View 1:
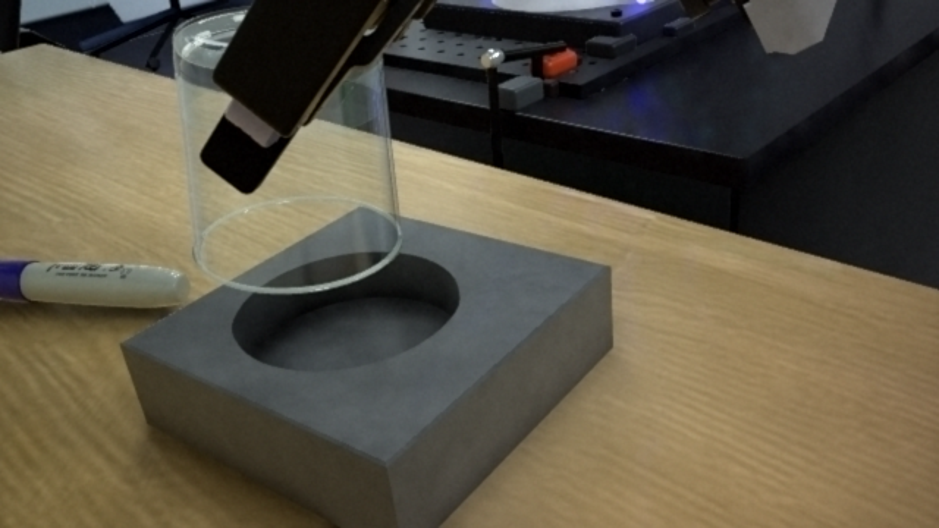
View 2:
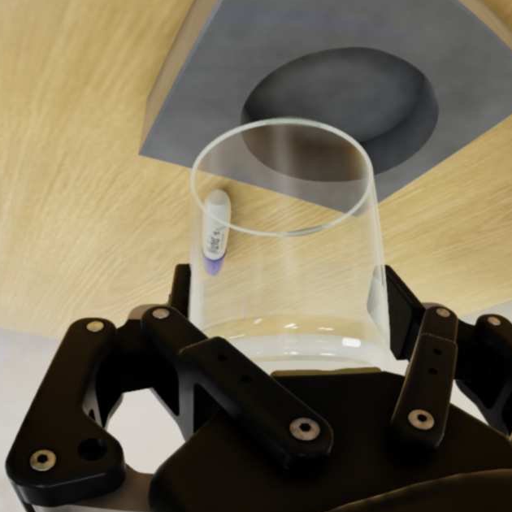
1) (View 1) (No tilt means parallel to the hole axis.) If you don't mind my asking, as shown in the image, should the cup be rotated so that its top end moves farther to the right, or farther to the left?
Its top end should move 5° farther to the left.
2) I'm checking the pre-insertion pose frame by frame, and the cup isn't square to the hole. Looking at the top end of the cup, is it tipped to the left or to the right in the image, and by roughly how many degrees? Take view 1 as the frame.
To the right, about 5°
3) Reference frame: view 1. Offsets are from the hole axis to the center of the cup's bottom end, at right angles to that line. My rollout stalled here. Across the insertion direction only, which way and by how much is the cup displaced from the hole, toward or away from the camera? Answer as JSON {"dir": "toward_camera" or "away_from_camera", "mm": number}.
{"dir": "away_from_camera", "mm": 32.1}
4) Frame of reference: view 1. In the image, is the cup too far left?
Yes
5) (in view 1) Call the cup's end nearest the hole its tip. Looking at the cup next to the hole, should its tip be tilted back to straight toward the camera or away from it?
Its tip should be tilted back toward the camera.
